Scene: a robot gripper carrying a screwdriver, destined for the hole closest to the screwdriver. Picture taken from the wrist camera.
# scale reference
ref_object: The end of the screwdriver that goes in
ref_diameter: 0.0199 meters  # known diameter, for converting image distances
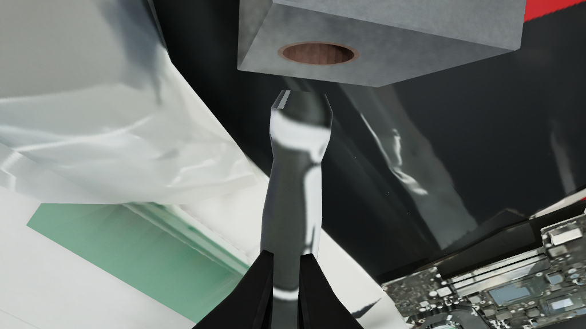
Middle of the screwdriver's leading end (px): (303, 92)
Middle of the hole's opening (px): (318, 55)
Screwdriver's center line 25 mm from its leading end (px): (296, 168)
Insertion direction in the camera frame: [0.06, -0.99, -0.09]
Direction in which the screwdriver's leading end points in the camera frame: [0.09, -0.97, -0.21]
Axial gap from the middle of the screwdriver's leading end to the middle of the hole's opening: 11.7 mm
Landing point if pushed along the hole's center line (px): (305, 54)
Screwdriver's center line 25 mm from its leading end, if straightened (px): (299, 169)
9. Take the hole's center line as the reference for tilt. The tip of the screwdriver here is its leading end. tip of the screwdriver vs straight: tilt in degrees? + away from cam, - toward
-6.9°
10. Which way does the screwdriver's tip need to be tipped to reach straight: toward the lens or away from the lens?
Away from the lens, by 6.9°.
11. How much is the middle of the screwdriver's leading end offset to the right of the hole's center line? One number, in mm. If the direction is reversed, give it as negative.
-3.9
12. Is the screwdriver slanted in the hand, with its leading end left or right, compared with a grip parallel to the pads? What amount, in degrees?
Right, 2.7°
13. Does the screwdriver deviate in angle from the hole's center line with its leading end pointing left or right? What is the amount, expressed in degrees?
Right, 2.1°
